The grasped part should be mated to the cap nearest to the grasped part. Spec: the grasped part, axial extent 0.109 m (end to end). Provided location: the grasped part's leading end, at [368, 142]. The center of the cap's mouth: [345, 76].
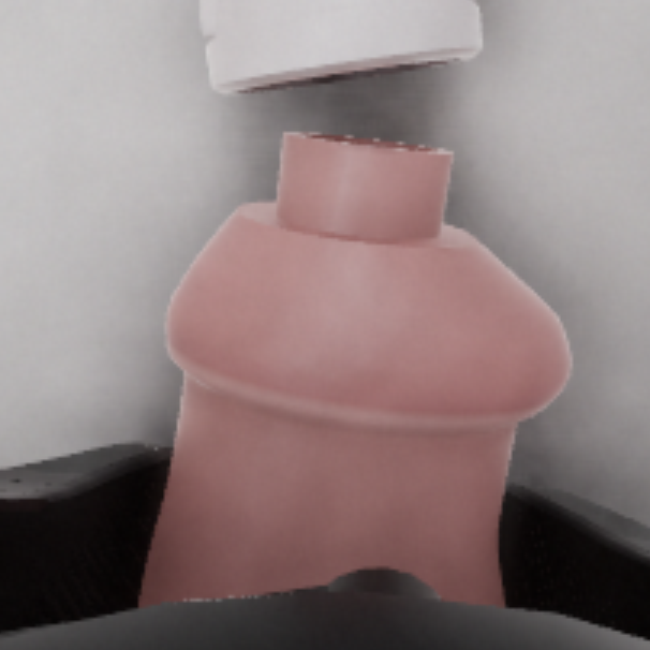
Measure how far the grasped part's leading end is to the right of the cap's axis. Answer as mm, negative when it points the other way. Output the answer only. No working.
1.6
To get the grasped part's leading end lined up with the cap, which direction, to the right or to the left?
left
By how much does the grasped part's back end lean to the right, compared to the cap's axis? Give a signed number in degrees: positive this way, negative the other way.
-14
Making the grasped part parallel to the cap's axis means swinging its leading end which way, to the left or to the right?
left
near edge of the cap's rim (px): [343, 72]
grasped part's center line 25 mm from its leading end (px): [340, 352]
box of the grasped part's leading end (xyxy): [283, 131, 453, 153]
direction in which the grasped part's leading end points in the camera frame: [0.11, -0.96, -0.27]
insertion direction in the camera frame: [-0.14, -0.95, -0.27]
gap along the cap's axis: 7.2 mm
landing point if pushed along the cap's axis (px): [360, 75]
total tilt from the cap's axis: 14°
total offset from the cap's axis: 2.2 mm
